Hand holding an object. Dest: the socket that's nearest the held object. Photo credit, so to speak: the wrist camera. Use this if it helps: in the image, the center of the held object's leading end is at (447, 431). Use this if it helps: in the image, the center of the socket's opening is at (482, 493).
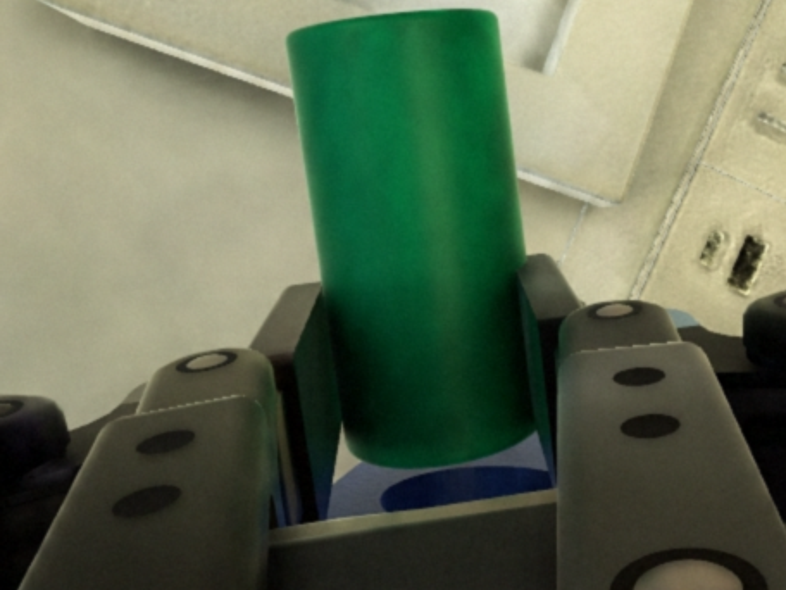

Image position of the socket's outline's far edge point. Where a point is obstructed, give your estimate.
(480, 466)

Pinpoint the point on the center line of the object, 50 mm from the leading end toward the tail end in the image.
(400, 92)

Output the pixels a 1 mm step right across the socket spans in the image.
6.5

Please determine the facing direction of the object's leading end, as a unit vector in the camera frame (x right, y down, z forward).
[0.12, 0.98, 0.14]

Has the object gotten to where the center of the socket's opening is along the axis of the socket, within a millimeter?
no

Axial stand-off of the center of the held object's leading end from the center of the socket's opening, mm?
11.2 mm

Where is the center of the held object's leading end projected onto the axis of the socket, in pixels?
(481, 421)

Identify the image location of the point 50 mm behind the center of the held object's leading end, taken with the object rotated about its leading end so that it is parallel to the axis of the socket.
(441, 93)

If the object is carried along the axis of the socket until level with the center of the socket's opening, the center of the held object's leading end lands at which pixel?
(448, 506)

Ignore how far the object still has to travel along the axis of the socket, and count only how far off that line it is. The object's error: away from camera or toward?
Toward the camera.

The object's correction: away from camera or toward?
Away from the camera.

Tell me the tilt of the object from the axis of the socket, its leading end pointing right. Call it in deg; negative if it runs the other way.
6

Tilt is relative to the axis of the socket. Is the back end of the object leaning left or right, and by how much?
Left, 6°

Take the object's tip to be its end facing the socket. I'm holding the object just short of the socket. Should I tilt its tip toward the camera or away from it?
Toward the camera.
